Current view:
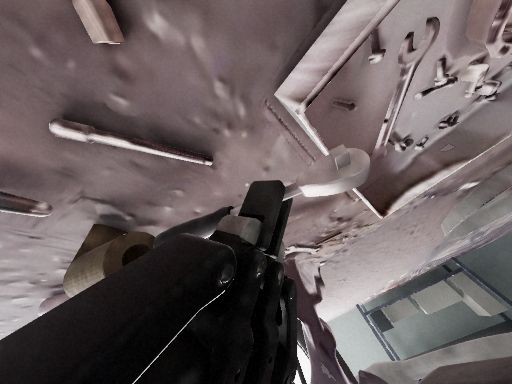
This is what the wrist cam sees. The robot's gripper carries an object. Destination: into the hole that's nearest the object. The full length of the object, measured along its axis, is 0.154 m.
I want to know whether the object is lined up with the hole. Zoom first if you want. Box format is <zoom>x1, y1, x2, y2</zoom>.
<zoom>70, 190, 220, 340</zoom>
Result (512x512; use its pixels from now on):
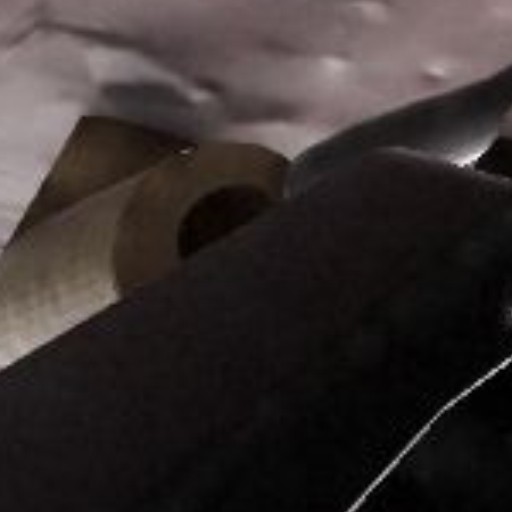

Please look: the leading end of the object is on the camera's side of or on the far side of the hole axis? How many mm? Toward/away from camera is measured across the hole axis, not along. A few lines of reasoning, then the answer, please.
Leading end at (303, 189), hole at (232, 233)
Gap along the axis ≈ 15.4 mm
Pushed straight in, it lands at (262, 205)
Its miss has a component of 36.5 px away from the camera
Scale that way ≈ 4.57 px/mm
Offset = 36.5 / 4.57 = 8.0 mm
=> far side, 8.0 mm

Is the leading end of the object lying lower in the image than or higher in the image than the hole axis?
higher
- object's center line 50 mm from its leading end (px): (459, 124)
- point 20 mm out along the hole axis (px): (288, 212)
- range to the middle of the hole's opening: 16.5 cm
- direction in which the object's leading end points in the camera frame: [-0.86, 0.38, 0.34]
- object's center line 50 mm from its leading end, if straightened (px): (461, 125)
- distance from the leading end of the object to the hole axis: 8.8 mm
